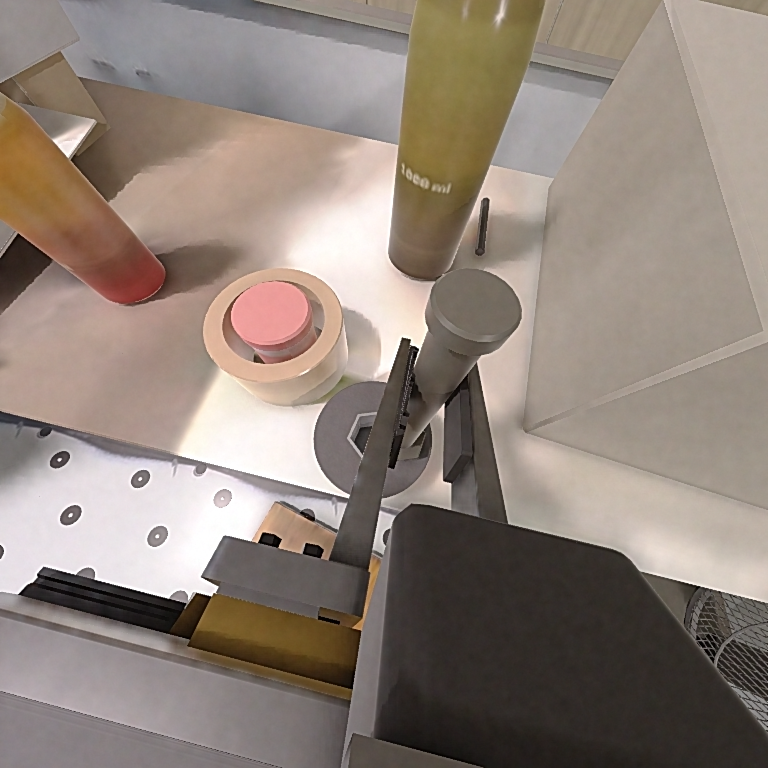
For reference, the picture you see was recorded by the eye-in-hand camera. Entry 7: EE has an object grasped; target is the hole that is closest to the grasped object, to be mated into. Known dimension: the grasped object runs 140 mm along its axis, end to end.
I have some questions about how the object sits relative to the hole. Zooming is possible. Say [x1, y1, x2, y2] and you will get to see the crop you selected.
[340, 340, 510, 510]
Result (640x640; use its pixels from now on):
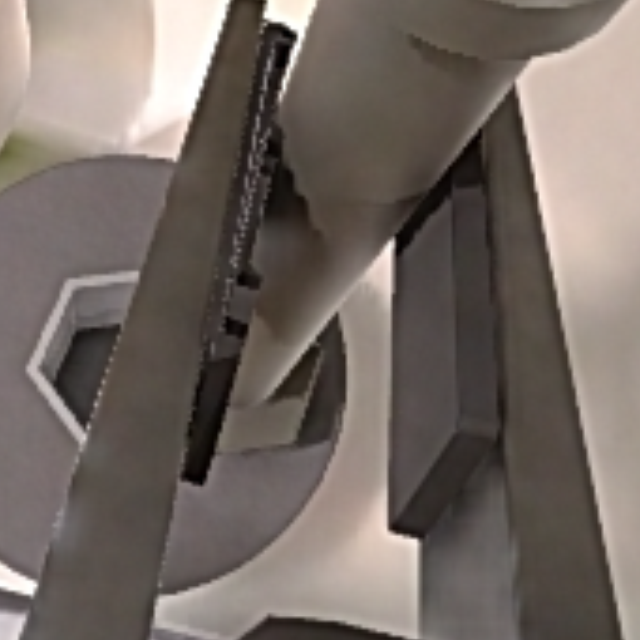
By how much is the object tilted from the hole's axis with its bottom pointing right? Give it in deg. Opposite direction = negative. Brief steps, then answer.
Bottom at (230,370)
50 mm back along its center line: (279,289)
If it were straight, that would be at (274,295)
The difference has a component of 5.1 px right
At about 6.94 px/mm, that's 5.1 / 6.94 = 0.7 mm
Its upper end leans asin(0.7 / 50) = 1° that way, so its bottom points left
Answer: -1
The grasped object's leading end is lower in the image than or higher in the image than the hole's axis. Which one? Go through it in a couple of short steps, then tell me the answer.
Bottom at (230,370), hole at (127,356)
Gap along the axis ≈ 10.1 mm
Pushed straight in, it lands at (223,381)
Its miss has a component of 23.6 px down in the image
Scale that way ≈ 5.04 px/mm
Offset = 23.6 / 5.04 = 4.7 mm
Answer: Lower
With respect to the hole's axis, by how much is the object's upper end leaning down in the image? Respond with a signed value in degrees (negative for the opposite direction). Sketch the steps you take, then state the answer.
Bottom at (230,370)
50 mm back along its center line: (279,289)
If it were straight, that would be at (274,295)
The difference has a component of 5.5 px up in the image
At about 6.77 px/mm, that's 5.5 / 6.77 = 0.8 mm
Its upper end leans asin(0.8 / 50) = 1° that way, so its bottom points down in the image
Answer: -1
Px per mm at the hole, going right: 5.1
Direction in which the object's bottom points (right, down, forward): [-0.08, 0.42, 0.91]
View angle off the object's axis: 16°
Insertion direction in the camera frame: [-0.07, 0.40, 0.91]
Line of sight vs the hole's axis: 13°
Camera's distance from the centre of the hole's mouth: 20.3 cm
